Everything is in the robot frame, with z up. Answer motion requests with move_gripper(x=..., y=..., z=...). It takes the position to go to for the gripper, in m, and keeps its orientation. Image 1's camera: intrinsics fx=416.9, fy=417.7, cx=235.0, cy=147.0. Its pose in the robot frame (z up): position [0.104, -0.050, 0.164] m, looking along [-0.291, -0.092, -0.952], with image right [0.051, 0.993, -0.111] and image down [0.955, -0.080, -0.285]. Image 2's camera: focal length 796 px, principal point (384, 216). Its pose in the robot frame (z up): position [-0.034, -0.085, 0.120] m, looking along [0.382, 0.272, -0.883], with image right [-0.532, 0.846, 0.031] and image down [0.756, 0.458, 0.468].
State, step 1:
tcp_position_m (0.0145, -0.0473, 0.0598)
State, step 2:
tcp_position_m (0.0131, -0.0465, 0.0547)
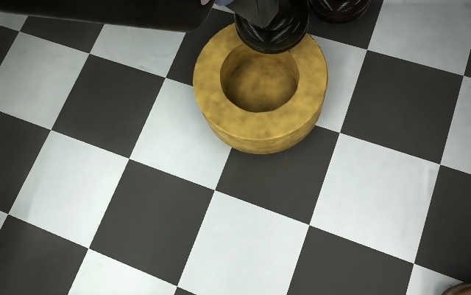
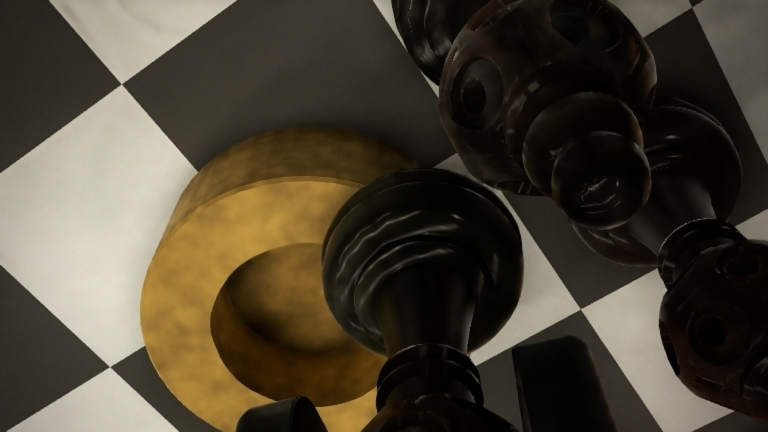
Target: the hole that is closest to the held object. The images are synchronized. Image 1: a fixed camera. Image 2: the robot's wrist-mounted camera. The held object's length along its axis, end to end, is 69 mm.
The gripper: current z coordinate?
0.0547 m
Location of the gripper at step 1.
(0.0145, -0.0473, 0.0598)
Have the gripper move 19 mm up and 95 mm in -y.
move_gripper(x=0.0131, y=-0.1415, z=0.0737)
